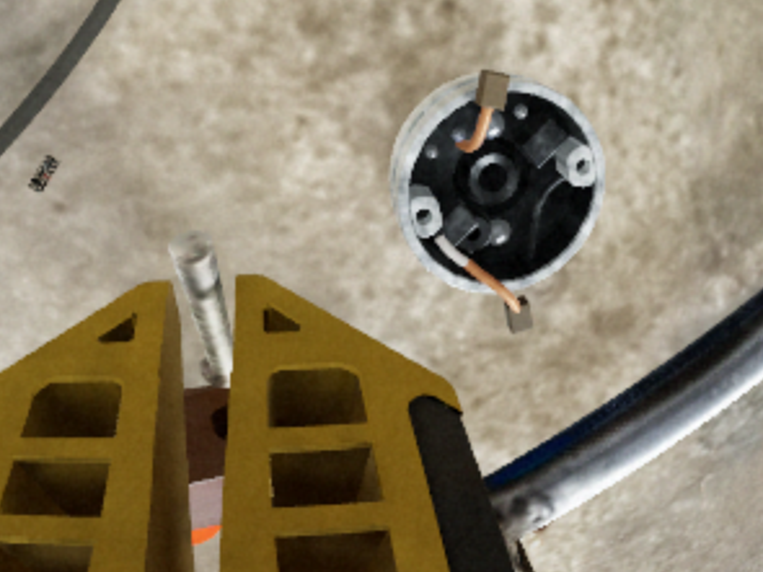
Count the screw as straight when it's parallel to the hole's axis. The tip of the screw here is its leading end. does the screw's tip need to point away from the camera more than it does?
no
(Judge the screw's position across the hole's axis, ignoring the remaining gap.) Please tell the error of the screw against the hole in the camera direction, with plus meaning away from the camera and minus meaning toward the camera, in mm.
-2.1 mm
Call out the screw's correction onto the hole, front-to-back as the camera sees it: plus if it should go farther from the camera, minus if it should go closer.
+2.1 mm
